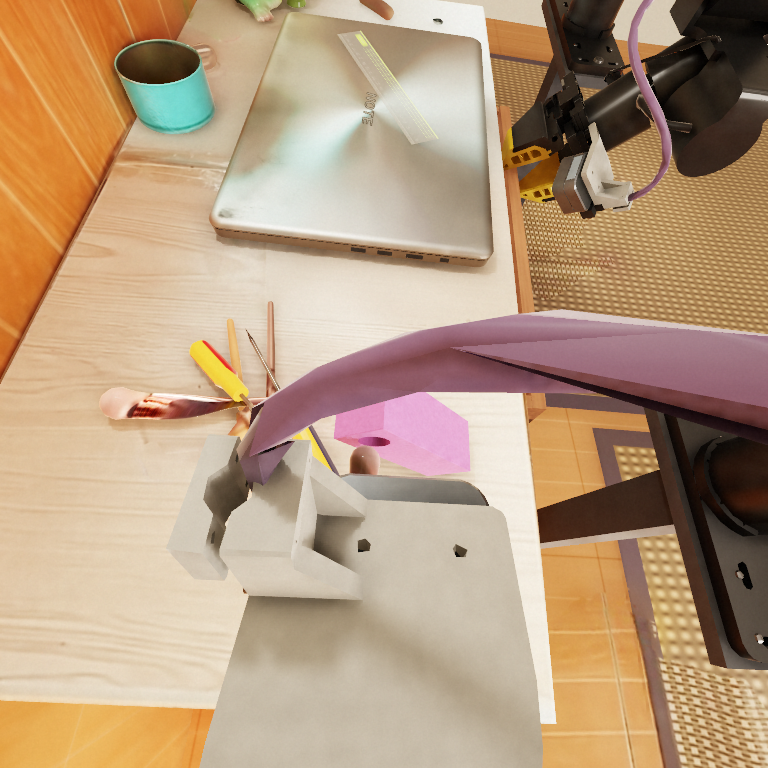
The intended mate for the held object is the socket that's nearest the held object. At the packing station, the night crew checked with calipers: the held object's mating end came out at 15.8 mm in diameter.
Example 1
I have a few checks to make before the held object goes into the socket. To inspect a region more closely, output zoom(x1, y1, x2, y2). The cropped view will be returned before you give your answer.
zoom(310, 400, 410, 500)
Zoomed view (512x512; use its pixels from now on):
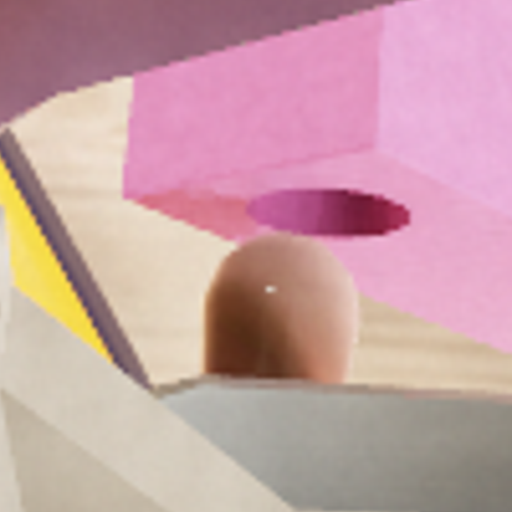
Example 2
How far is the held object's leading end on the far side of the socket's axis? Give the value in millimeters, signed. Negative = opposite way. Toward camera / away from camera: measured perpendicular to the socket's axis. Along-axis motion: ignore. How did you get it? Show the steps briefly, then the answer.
Leading end at (285, 238), socket at (328, 214)
Gap along the axis ≈ 2.8 mm
Pushed straight in, it lands at (287, 211)
Its miss has a component of 0.0 px to the near side
Scale that way ≈ 2.92 px/mm
Offset = 0.0 / 2.92 = 0.0 mm
So: 0.0
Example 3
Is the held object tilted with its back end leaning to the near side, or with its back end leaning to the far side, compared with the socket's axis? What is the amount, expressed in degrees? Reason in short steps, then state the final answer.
If it were straight, the held object would be seen about 74° from end-on
It's seen about 67° from end-on
Its back end leans 74 - 67 = 7° to the near side, so its leading end points to the far side
So: 7° to the near side
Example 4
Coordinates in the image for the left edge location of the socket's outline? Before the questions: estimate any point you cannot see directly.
(244, 208)
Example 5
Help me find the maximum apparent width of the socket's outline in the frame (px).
166
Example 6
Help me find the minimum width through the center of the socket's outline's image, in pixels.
49
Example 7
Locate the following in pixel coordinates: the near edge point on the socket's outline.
(331, 188)
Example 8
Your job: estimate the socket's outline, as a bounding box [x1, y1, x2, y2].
[245, 188, 411, 238]
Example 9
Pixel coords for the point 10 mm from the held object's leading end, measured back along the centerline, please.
(280, 332)
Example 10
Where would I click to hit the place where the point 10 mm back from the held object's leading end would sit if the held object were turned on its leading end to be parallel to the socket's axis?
(278, 336)
